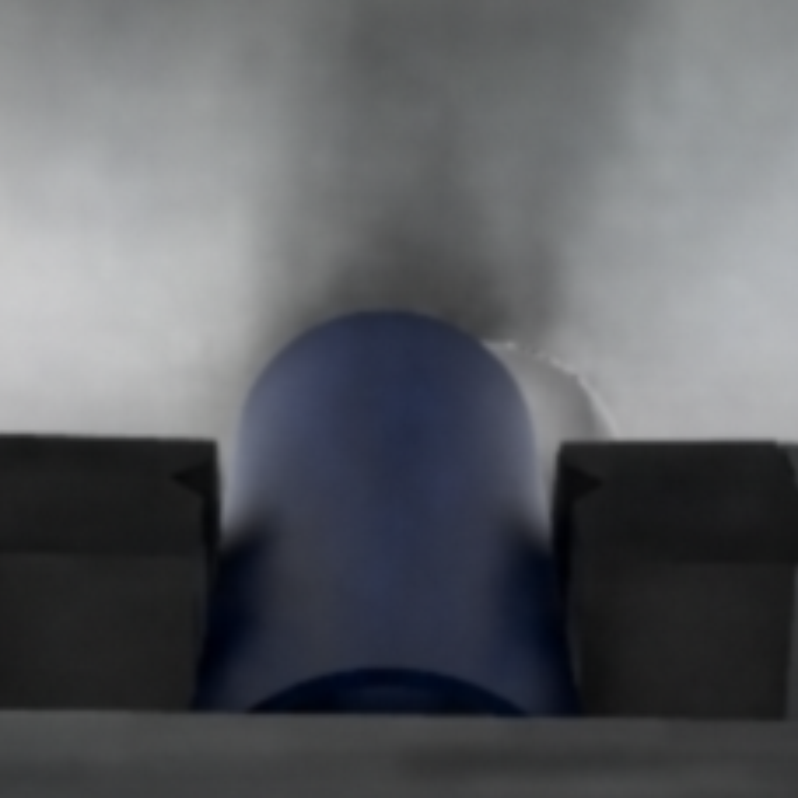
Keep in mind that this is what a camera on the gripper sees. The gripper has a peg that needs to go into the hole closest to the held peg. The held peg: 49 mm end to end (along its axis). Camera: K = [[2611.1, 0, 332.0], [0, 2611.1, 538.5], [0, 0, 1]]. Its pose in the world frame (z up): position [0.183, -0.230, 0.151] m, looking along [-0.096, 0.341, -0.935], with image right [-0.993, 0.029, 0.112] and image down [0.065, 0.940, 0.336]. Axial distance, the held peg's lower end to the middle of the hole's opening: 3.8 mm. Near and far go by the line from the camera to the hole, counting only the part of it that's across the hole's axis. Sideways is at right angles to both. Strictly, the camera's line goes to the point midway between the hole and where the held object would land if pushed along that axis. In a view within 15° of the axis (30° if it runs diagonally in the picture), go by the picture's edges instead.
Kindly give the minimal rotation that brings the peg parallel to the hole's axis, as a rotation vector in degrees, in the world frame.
[0, -8, 0]
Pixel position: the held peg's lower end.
(385, 453)
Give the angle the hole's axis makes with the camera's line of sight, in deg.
21.0°
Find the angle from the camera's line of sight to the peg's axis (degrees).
18.2°
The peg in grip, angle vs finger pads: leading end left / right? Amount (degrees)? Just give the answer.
0.0°
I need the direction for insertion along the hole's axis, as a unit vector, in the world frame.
[0.00, 0.00, -1.00]
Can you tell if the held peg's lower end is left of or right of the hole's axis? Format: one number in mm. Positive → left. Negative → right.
3.3
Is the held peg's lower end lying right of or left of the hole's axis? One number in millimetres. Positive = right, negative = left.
-3.3
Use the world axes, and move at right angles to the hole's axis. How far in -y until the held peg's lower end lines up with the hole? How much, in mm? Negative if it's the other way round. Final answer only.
-3.9
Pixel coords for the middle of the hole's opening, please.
(471, 492)
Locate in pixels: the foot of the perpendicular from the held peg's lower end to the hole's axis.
(482, 515)
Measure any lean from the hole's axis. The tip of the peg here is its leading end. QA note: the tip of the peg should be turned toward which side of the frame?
Left
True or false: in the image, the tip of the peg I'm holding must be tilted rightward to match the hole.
False
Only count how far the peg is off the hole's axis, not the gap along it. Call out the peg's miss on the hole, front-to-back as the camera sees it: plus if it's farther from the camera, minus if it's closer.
-5.6 mm
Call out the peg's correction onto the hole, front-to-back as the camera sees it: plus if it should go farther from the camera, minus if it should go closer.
+5.6 mm
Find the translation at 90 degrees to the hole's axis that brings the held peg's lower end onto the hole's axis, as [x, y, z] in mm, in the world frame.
[-5.2, 3.9, 0.0]
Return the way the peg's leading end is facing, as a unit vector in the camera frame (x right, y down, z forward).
[0.02, -0.34, 0.94]
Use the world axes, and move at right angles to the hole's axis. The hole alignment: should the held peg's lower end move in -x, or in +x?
-x
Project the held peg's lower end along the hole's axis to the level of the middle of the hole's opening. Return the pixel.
(376, 432)
